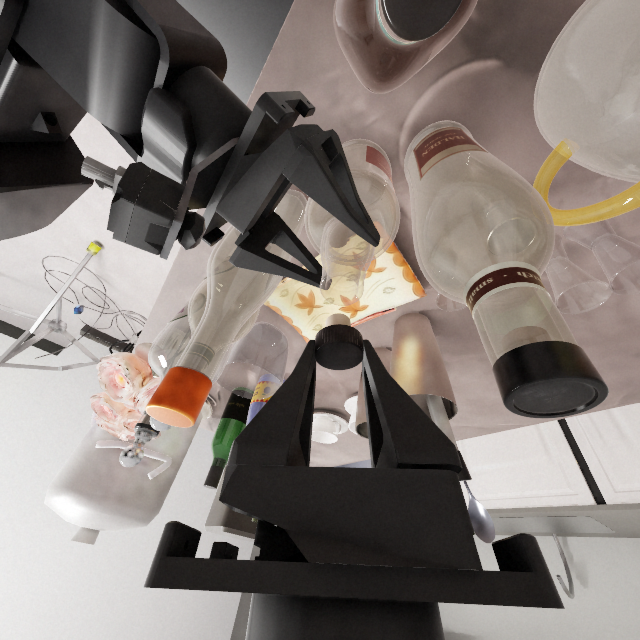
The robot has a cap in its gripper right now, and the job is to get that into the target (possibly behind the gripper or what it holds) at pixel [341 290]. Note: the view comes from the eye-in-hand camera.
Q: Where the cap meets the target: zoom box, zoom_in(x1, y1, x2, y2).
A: zoom_in(290, 250, 430, 390)
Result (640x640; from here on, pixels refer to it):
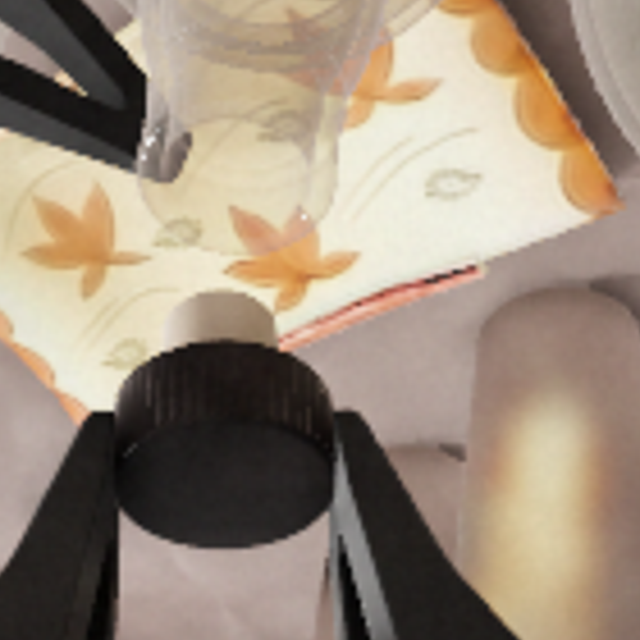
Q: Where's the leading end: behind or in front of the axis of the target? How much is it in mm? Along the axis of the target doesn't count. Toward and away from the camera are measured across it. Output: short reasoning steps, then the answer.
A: Leading end at (220, 324), target at (234, 184)
Gap along the axis ≈ 26.4 mm
Pushed straight in, it lands at (237, 199)
Its miss has a component of 14.4 px away from the viewer
Scale that way ≈ 5.13 px/mm
Offset = 14.4 / 5.13 = 2.8 mm
Answer: behind, 2.8 mm
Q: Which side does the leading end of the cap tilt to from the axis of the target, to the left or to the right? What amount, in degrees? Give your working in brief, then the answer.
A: Leading end at (220, 324)
20 mm back along its center line: (223, 442)
If it were straight, that would be at (204, 439)
The difference has a component of 19.1 px to the right
At about 8.01 px/mm, that's 19.1 / 8.01 = 2.4 mm
Its back end leans asin(2.4 / 20) = 7° that way, so its leading end points to the left
Answer: left, 7°
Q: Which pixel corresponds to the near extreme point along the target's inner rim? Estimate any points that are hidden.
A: (243, 122)
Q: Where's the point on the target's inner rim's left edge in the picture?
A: (158, 174)
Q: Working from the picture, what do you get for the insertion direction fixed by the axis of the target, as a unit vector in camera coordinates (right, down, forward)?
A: [0.15, -0.71, 0.68]
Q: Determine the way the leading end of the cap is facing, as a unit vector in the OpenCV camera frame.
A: [0.03, -0.73, 0.68]
